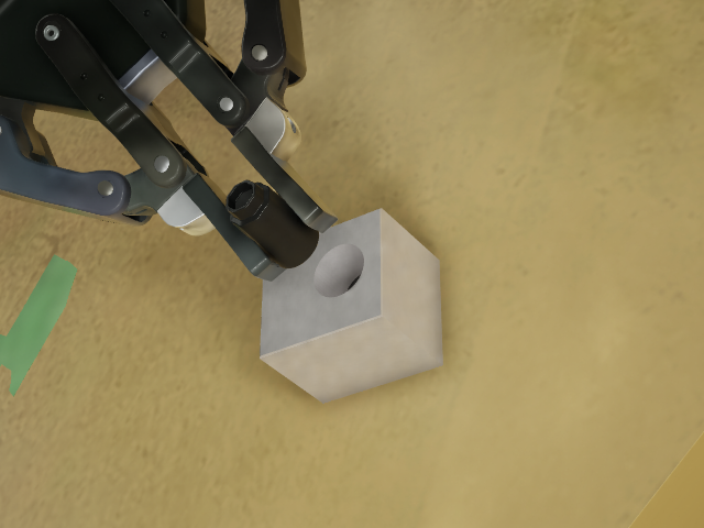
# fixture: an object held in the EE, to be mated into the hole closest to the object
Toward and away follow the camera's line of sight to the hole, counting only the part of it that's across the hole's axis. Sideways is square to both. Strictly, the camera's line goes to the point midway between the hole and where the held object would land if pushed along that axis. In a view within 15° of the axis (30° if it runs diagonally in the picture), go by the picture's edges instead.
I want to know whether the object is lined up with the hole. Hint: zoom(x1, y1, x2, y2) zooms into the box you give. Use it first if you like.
zoom(180, 160, 390, 370)
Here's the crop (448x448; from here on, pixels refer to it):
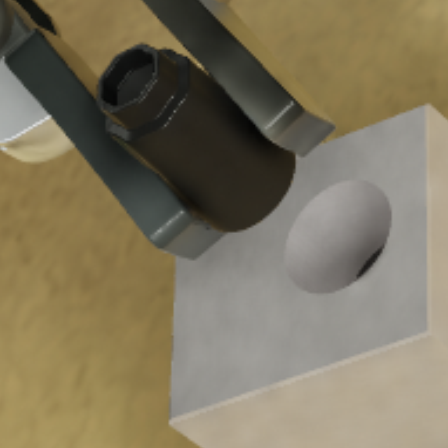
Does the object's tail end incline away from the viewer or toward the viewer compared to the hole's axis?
Away
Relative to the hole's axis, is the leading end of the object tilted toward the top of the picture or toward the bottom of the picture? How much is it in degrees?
Down, 1.3°
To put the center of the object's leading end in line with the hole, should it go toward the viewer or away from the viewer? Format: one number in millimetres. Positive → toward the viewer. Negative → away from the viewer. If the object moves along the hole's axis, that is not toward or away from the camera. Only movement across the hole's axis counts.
0.1
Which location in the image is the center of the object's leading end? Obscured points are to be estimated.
(249, 183)
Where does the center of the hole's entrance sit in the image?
(337, 236)
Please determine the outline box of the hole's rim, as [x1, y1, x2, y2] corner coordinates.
[284, 179, 391, 293]
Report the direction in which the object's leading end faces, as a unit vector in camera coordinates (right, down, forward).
[0.56, 0.50, 0.66]
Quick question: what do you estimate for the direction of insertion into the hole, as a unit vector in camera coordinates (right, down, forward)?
[0.55, 0.46, 0.69]
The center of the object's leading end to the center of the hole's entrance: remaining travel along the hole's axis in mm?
20.5 mm
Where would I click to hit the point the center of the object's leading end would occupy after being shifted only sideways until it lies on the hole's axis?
(259, 172)
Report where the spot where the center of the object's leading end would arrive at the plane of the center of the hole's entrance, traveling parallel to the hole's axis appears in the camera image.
(328, 247)
